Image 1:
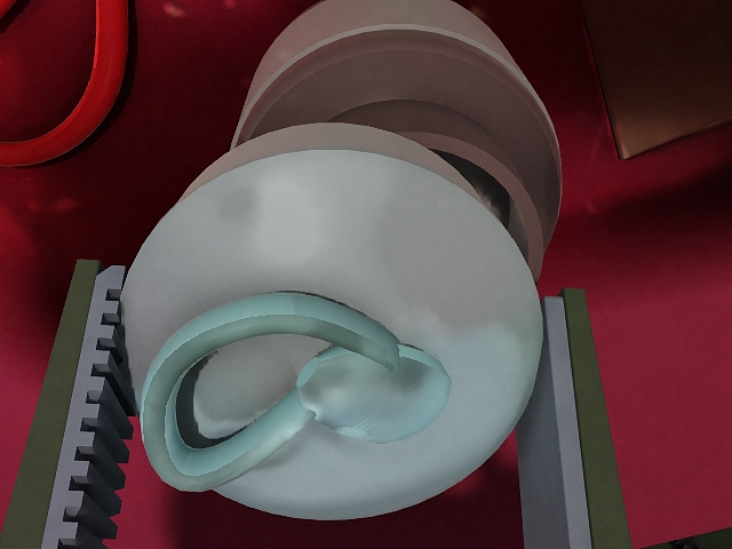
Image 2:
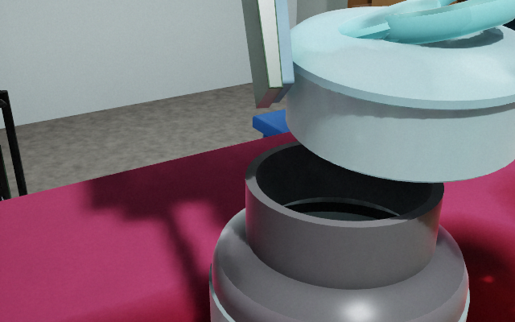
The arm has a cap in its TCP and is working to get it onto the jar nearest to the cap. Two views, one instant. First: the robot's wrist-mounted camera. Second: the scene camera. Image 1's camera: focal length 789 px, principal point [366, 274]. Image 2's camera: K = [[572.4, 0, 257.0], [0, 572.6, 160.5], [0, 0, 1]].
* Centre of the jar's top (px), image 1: [404, 264]
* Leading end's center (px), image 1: [332, 293]
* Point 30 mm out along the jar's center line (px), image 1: [415, 351]
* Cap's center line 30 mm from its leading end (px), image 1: [331, 383]
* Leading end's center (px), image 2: [399, 122]
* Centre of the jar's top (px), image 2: [342, 175]
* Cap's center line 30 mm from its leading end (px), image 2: [416, 16]
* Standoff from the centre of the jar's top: 16.6 mm
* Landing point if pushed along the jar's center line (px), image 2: [393, 176]
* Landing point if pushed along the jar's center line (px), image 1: [333, 249]
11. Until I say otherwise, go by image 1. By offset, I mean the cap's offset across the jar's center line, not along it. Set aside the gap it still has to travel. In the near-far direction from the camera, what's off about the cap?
It's too near the camera.
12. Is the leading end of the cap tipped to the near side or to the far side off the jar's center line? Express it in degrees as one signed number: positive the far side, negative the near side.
5
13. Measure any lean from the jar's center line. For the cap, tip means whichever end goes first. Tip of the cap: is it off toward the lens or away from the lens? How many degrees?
Away from the lens, 5°
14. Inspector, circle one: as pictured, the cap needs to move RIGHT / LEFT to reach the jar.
Right
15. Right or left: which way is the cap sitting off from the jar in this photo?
left
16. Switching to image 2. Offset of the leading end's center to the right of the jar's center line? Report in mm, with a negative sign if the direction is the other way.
14.5
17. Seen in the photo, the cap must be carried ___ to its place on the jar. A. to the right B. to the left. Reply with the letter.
B
